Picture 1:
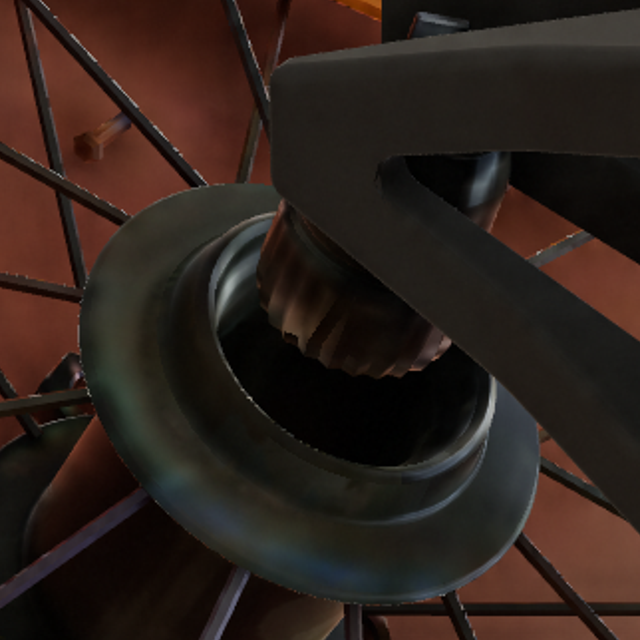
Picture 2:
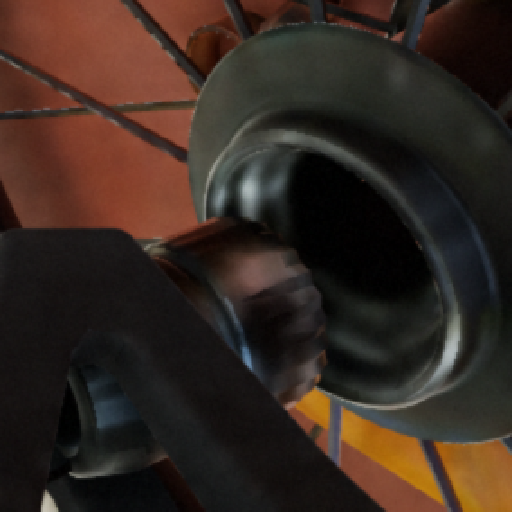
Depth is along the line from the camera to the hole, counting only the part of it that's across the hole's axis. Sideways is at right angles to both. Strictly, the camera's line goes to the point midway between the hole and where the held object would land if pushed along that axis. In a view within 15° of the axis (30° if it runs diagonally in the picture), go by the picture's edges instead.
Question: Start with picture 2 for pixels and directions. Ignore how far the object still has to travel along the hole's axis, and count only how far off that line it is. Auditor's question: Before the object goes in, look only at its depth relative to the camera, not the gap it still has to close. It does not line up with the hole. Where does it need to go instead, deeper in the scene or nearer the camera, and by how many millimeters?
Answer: Nearer the camera, 3.1 mm
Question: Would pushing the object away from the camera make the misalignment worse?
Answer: Yes
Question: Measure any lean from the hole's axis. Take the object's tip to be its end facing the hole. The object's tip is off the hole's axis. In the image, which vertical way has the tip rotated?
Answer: Down
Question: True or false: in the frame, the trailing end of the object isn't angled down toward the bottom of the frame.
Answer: True
